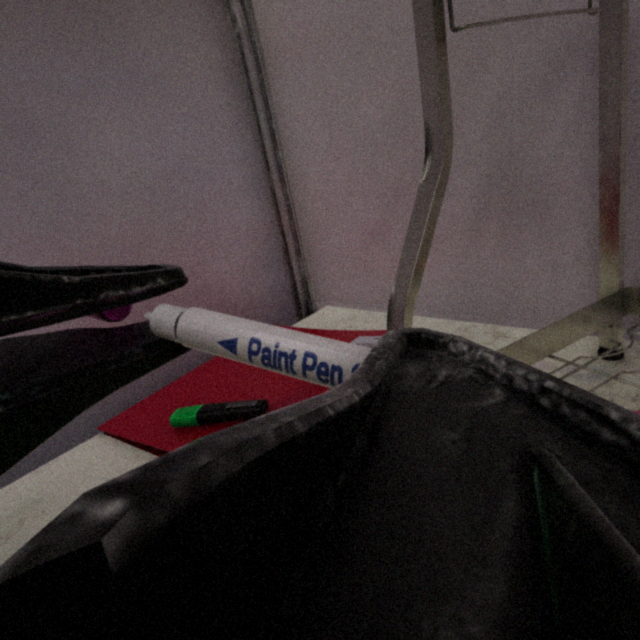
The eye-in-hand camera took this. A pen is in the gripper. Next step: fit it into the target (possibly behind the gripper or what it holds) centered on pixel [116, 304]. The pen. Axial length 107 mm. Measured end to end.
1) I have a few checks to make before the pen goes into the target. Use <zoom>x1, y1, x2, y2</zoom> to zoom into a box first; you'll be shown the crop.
<zoom>0, 180, 270, 450</zoom>
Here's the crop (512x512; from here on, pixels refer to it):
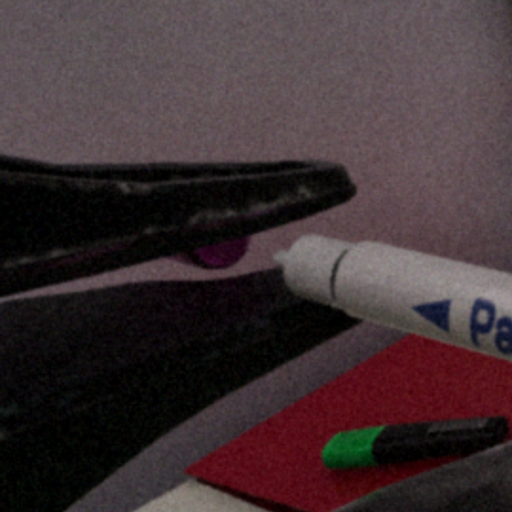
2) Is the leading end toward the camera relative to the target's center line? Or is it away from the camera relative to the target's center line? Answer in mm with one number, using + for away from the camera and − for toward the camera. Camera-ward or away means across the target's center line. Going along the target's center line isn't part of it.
-7.8
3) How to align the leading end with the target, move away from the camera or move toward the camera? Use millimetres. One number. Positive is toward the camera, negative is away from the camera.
-7.8
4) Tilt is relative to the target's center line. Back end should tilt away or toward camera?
toward
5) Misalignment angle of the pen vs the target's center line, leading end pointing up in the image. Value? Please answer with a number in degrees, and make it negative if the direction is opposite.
+2
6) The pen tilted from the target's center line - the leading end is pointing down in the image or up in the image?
up
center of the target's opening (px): [220, 236]
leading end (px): [276, 257]
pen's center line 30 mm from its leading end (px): [467, 307]
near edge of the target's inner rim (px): [192, 230]
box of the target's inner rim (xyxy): [192, 208, 247, 265]
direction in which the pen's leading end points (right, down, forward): [-0.88, -0.19, 0.44]
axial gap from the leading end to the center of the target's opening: 29.7 mm
